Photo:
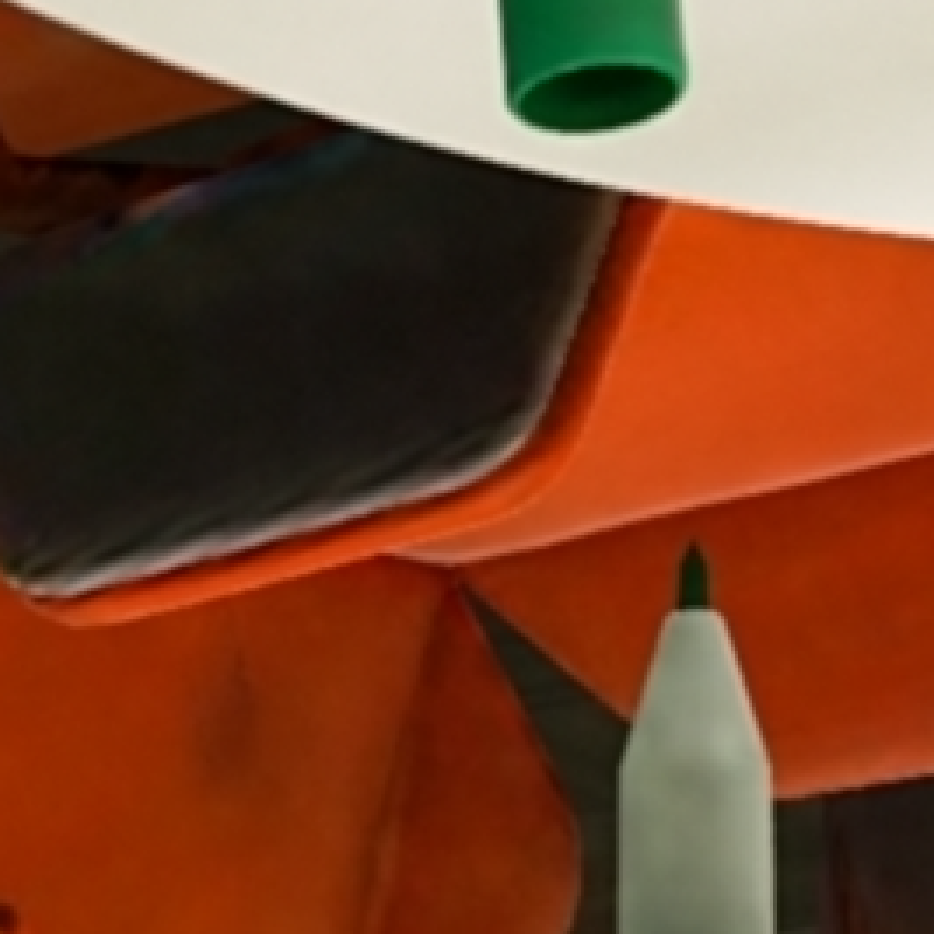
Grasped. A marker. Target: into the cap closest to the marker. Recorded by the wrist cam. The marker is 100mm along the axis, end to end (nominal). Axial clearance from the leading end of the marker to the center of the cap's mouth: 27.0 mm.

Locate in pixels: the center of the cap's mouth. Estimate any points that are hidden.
(597, 98)

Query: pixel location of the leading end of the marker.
(693, 533)

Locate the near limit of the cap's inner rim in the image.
(593, 64)

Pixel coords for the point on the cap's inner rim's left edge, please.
(517, 108)

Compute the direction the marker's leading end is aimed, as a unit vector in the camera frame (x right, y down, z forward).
[0.03, -0.98, 0.21]

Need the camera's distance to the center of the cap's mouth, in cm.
19.4 cm

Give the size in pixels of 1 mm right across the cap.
17.2

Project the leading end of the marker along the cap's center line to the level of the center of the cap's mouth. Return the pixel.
(654, 93)

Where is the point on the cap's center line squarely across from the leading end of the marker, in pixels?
(634, 537)

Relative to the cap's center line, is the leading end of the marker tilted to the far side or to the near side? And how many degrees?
1° to the far side

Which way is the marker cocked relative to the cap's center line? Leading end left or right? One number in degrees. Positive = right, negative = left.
4

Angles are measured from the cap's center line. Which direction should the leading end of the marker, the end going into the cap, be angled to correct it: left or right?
left

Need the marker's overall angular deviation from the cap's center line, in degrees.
5
